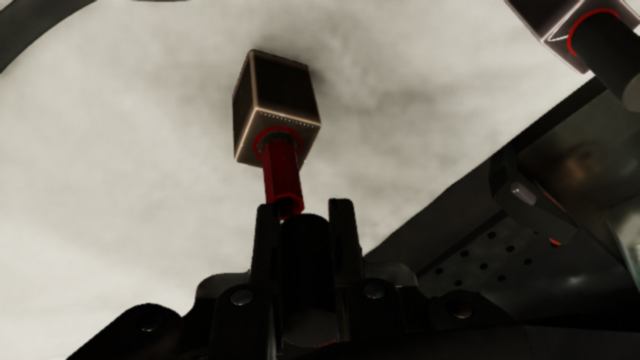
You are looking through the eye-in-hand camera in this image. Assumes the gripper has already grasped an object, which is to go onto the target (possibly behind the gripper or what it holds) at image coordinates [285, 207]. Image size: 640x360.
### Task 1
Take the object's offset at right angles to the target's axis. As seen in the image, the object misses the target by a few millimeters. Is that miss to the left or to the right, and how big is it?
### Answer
To the right, 4.8 mm

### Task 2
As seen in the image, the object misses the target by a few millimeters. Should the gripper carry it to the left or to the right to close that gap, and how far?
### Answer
To the left, 4.8 mm

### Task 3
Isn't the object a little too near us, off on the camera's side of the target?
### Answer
Yes

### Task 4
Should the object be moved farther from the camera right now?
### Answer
Yes

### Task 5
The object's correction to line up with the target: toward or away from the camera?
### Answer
Away

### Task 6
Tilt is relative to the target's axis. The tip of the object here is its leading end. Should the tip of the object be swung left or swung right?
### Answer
It should be swung left.

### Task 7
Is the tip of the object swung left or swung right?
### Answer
It's swung right.

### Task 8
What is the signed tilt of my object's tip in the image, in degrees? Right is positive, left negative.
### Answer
3°
